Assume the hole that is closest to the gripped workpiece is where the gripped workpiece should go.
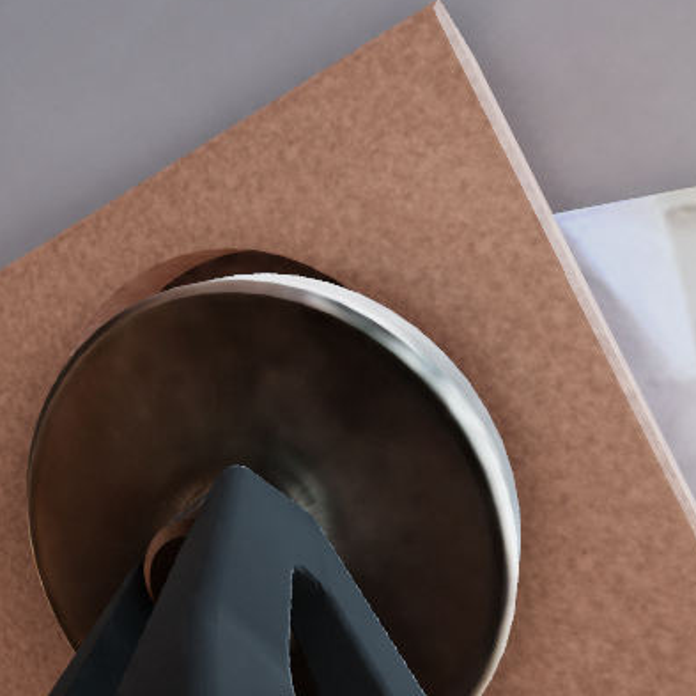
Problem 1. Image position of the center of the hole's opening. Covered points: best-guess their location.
x=228, y=463

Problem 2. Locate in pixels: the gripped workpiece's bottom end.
x=271, y=506

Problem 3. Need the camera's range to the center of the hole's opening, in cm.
13.1 cm

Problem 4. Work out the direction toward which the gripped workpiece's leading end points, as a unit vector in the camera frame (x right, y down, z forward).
[0.38, -0.11, 0.92]

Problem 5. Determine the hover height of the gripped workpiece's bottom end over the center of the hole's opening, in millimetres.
7.9

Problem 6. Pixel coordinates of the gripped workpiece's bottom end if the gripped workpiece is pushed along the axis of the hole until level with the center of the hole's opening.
x=290, y=491

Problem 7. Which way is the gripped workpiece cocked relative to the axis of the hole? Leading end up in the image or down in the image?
Up

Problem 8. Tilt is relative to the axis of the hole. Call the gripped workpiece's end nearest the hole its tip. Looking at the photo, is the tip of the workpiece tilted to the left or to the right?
To the left.

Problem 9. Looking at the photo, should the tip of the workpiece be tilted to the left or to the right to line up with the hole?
To the right.

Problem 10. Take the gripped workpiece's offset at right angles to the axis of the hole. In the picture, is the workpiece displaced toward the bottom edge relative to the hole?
Yes

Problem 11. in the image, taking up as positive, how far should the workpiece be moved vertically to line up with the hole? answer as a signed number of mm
+3.3 mm
